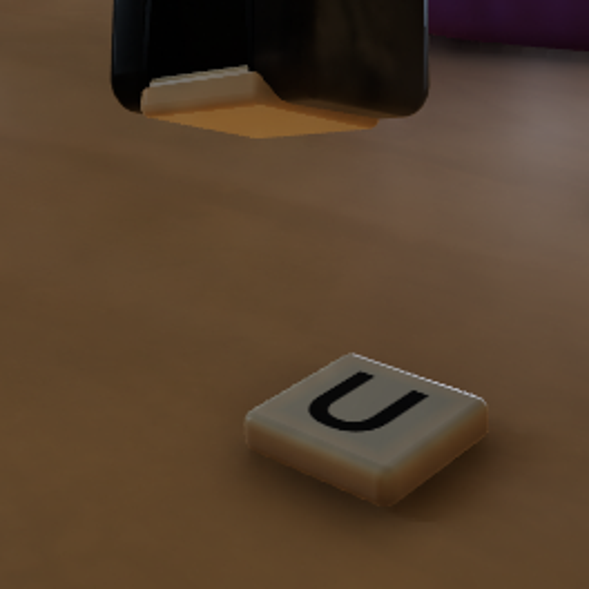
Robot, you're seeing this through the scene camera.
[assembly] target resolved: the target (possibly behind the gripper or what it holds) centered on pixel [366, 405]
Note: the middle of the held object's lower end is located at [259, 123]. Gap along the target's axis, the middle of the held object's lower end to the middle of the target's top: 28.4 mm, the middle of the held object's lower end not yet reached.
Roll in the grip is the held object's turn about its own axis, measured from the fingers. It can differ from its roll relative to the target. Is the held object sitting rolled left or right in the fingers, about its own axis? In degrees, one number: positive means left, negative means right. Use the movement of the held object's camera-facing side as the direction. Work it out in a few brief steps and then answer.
Across its leading end, its midline runs from [198, 129] to [326, 116]
Square in the fingers, that would run from [196, 128] to [327, 117]
So it's rolled about 2° left
=> 2
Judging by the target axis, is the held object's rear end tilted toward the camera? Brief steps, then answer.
If it were straight, the held object would be seen about 74° from end-on
It's seen about 99° from end-on
Its rear end leans 99 - 74 = 25° away from the camera, so its leading end points toward the camera
=> No
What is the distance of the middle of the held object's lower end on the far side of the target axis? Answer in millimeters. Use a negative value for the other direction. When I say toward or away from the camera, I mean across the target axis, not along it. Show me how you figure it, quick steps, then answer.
Leading end at [259, 123], target at [366, 405]
Gap along the axis ≈ 28.4 mm
Pushed straight on, it lands at [271, 372]
Its miss has a component of 34.7 px away from the camera
Scale that way ≈ 4.5 px/mm
Offset = 34.7 / 4.5 = 7.7 mm
=> 7.7
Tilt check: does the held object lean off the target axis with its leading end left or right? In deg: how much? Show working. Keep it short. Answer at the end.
Leading end at [259, 123]
10 mm back along its center line: [263, 31]
If it were straight, that would be at [254, 31]
The difference has a component of 7.1 px right
At about 9.39 px/mm, that's 7.1 / 9.39 = 0.8 mm
Its rear end leans asin(0.8 / 10) = 5° that way, so its leading end points left
=> Left, 5°
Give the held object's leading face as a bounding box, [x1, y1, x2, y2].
[134, 102, 384, 140]
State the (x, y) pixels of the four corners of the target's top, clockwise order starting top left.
[237, 412], [349, 347], [495, 397], [386, 475]
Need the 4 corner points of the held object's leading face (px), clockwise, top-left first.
[134, 116], [261, 102], [384, 129], [256, 140]
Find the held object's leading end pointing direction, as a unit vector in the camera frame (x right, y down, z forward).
[-0.06, 0.97, -0.25]
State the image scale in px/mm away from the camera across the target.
4.8
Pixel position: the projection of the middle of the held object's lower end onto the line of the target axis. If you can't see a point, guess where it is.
[356, 141]
